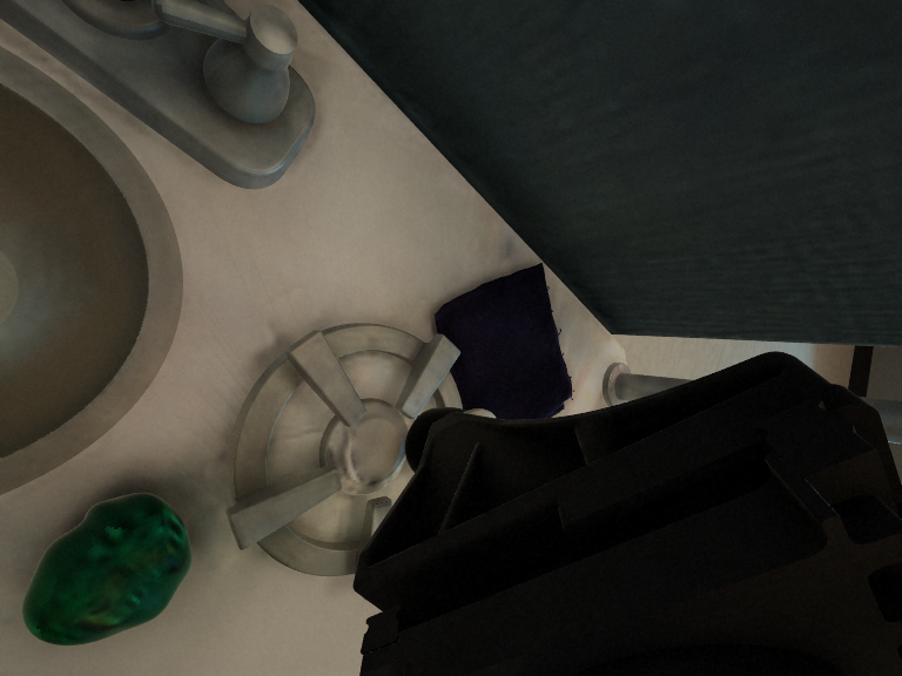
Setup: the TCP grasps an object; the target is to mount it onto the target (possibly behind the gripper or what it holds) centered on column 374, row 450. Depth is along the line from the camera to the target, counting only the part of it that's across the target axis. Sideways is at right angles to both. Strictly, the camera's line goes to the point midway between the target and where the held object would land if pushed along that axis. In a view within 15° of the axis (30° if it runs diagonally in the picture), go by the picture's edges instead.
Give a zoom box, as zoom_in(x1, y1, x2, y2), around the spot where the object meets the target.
zoom_in(290, 340, 480, 530)
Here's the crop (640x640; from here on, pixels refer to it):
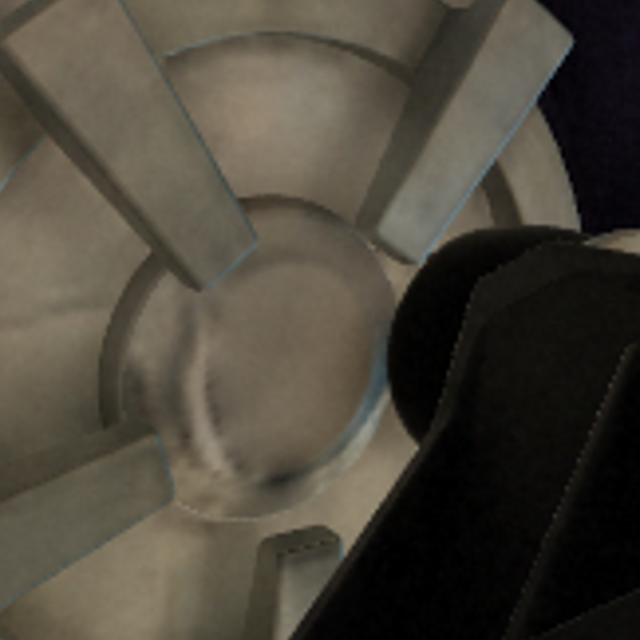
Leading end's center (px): (478, 338)
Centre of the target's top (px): (283, 370)
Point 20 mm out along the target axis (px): (349, 403)
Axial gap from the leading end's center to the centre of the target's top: 43.4 mm
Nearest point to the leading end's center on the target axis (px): (440, 448)
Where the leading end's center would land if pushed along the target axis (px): (317, 278)
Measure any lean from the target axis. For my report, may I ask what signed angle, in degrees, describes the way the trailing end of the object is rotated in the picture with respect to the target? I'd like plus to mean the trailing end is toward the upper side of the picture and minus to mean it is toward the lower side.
+11°
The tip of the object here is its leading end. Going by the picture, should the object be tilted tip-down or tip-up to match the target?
tip-up
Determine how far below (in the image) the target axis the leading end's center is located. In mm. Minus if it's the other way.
-14.7
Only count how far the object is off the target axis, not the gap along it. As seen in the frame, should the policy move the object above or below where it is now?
Below
